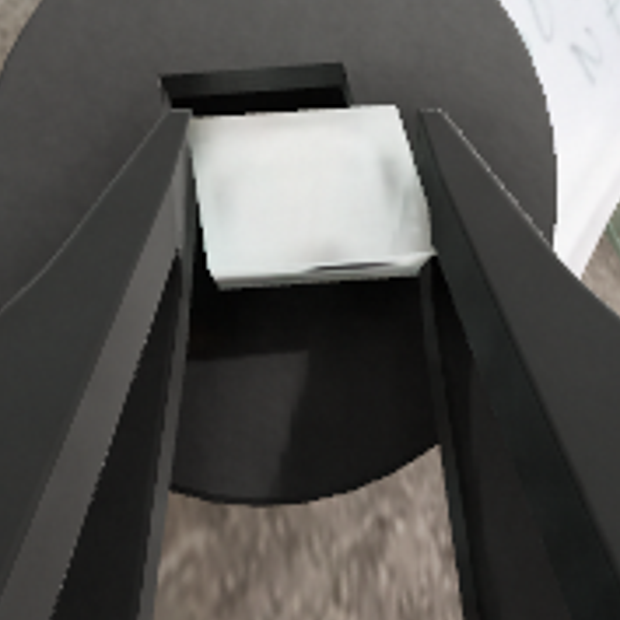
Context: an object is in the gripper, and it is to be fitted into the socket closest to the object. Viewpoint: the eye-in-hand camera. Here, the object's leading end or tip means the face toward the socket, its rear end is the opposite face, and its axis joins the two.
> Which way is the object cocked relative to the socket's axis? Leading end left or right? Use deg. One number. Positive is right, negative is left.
-1
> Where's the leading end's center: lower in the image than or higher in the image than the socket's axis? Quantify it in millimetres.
9.9 mm lower
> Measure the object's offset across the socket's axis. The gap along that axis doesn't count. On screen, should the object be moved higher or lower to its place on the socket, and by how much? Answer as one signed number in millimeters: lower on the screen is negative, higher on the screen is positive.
+9.9 mm
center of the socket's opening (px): (264, 132)
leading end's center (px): (307, 212)
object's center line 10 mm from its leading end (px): (308, 196)
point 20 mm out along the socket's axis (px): (255, 88)
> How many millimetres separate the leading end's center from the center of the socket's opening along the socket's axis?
Unclear from nearly end-on: probably 0 to 11 mm. A side view would settle it.
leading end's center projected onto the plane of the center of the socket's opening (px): (307, 214)
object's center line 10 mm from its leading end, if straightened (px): (306, 197)
